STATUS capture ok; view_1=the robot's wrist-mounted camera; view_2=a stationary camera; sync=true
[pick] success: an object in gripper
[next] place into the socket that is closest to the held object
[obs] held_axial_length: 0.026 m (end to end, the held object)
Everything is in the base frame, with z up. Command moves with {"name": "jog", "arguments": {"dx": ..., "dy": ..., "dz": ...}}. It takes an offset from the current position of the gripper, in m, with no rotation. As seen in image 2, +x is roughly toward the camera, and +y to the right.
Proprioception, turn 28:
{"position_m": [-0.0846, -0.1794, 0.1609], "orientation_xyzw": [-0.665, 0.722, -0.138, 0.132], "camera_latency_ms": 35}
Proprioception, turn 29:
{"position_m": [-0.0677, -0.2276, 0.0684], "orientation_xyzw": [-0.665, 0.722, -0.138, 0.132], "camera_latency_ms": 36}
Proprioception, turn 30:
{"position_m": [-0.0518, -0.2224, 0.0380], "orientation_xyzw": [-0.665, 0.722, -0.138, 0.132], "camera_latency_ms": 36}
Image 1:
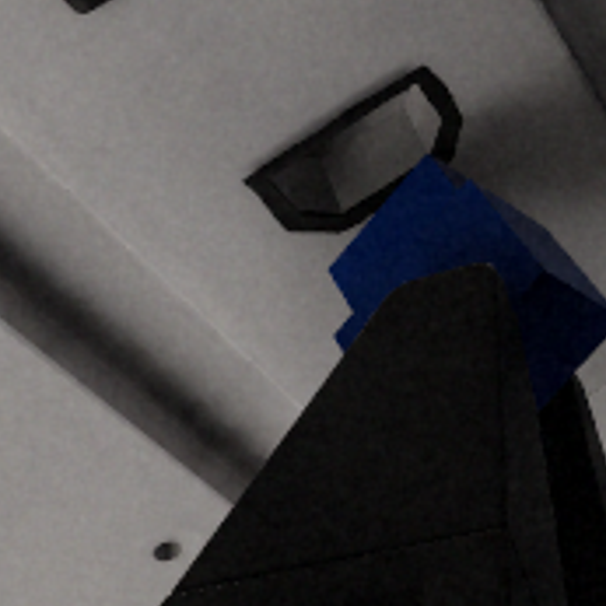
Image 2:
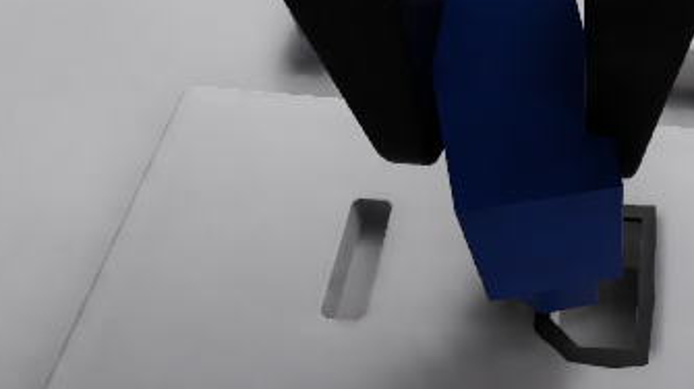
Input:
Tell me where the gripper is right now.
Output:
[-0.0518, -0.2224, 0.0380]
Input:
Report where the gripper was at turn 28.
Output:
[-0.0846, -0.1794, 0.1609]
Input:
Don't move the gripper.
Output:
{"name": "jog", "arguments": {"dx": 0.0000, "dy": 0.0000, "dz": 0.0000}}
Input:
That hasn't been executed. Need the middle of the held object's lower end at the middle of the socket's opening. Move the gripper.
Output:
{"name": "jog", "arguments": {"dx": 0.0007, "dy": 0.0055, "dz": -0.0059}}
